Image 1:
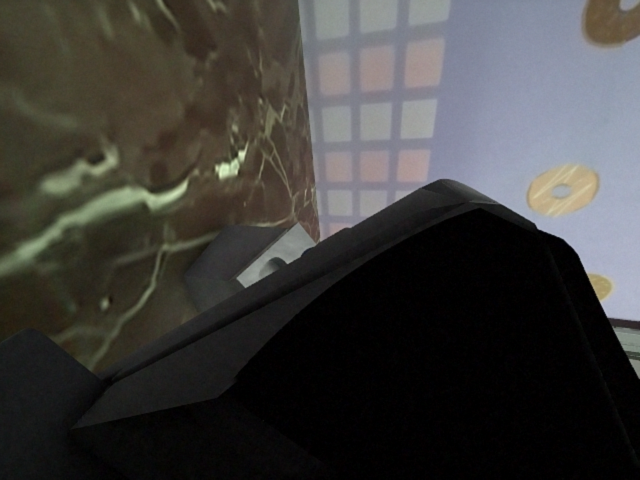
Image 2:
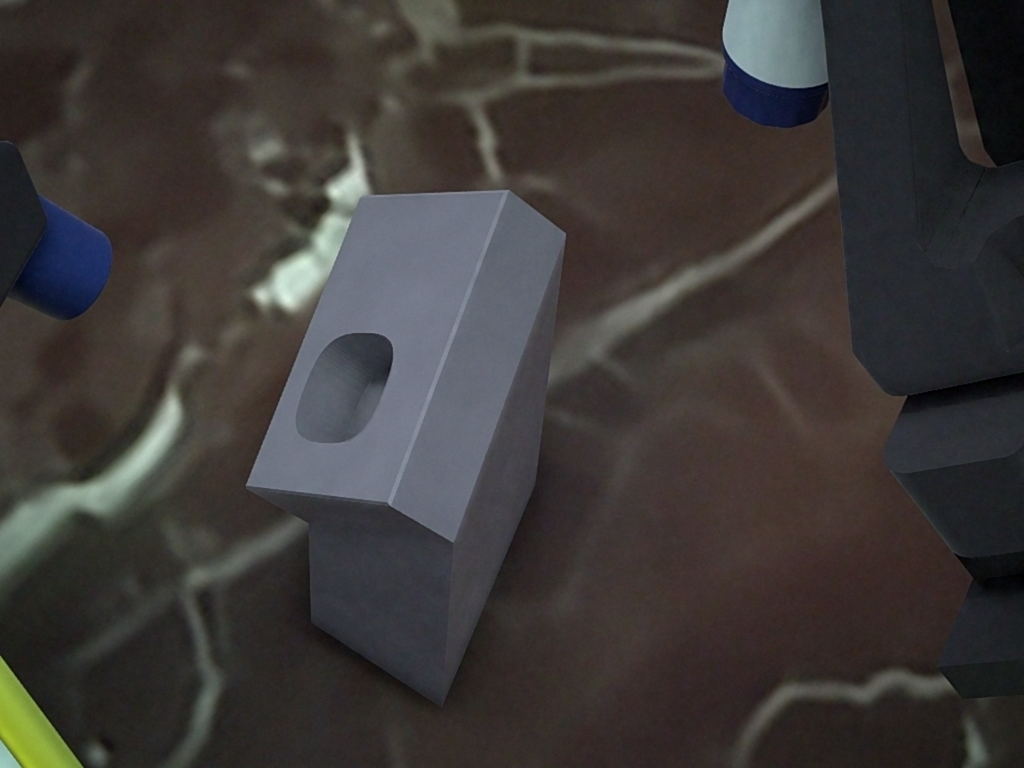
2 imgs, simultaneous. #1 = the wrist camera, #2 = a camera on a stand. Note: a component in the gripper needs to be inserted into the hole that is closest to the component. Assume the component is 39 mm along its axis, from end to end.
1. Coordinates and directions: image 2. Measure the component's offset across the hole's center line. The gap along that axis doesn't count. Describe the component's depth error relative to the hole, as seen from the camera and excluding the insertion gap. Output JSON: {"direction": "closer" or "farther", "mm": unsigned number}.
{"direction": "farther", "mm": 0.6}
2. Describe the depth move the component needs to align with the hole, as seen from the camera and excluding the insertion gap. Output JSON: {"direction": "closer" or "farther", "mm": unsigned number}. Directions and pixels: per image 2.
{"direction": "closer", "mm": 0.6}
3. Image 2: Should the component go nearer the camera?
Yes
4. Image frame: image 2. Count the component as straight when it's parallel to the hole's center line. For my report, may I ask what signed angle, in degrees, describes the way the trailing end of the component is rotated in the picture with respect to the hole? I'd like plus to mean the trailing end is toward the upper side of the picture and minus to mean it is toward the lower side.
-3°
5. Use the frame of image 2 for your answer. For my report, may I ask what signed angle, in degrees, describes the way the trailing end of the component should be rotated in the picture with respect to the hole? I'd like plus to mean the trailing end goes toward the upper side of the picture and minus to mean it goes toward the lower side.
+3°
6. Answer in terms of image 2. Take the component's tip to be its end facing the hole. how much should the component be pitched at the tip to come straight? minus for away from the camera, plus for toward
+6°
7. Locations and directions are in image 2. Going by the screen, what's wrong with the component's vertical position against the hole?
It's low
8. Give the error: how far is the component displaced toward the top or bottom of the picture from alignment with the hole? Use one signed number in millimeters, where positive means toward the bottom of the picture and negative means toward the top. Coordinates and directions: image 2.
+7.3 mm
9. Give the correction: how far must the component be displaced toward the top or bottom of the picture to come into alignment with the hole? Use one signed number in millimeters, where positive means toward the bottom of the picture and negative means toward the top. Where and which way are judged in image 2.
-7.3 mm
